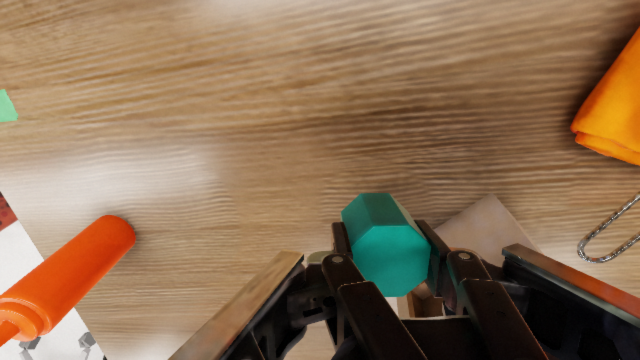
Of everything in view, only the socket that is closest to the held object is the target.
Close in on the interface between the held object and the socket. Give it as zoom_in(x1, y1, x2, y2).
zoom_in(310, 140, 530, 360)
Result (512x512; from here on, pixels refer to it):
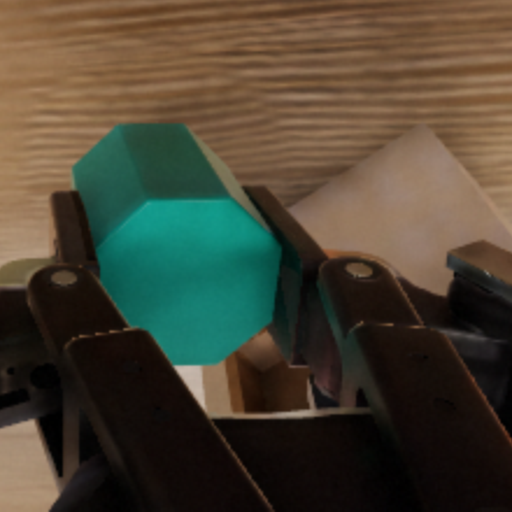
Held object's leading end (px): x=219, y=285
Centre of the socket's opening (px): x=315, y=379
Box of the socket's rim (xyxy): [234, 274, 428, 500]
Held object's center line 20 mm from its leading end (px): x=159, y=230
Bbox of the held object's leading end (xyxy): [169, 216, 283, 371]
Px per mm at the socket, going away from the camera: 3.3
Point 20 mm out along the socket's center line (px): x=260, y=326
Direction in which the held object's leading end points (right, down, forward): [0.71, 0.66, 0.23]
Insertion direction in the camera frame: [0.71, 0.68, 0.21]
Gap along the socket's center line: 33 mm
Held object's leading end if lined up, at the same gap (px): x=222, y=290
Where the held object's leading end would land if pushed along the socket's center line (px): x=310, y=373
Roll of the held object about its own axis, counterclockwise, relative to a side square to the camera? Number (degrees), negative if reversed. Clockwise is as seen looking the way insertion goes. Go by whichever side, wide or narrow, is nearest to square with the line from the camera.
-13
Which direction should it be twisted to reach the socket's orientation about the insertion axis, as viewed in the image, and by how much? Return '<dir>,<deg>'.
clockwise,11
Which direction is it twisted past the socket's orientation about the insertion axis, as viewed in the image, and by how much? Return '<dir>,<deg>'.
counterclockwise,11
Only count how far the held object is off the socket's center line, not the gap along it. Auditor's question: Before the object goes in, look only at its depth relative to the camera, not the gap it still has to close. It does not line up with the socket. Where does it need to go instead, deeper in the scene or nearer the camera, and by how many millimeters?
Nearer the camera, 2 mm
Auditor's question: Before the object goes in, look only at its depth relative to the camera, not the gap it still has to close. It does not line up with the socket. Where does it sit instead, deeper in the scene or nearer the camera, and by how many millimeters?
Deeper in the scene, 2 mm
